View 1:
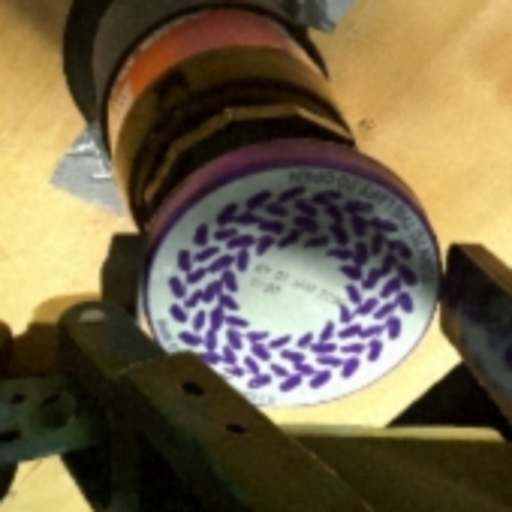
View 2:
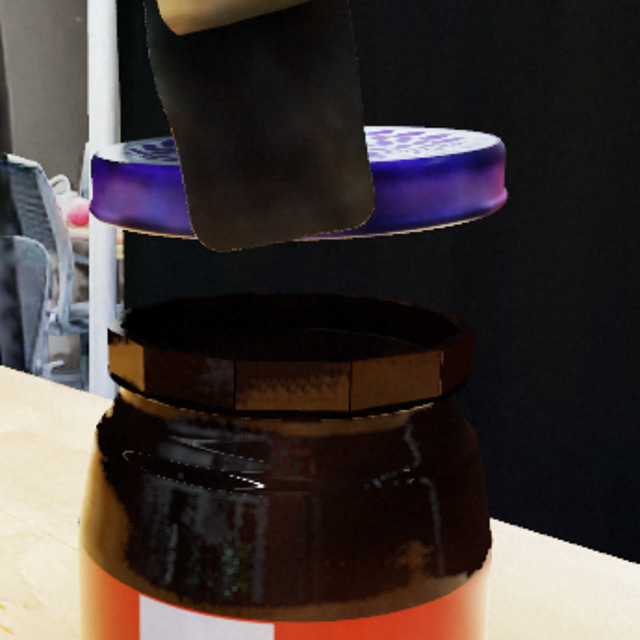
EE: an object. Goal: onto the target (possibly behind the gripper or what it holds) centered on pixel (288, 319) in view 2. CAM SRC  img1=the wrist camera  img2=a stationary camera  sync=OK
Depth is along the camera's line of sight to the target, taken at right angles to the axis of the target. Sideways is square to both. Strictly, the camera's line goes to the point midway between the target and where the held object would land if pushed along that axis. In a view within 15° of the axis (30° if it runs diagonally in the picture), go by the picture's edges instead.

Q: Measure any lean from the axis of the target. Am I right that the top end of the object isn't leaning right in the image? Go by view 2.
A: Yes

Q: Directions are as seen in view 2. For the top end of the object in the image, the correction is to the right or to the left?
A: right

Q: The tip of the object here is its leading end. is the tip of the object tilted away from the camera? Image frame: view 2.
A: yes

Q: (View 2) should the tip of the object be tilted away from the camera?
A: no
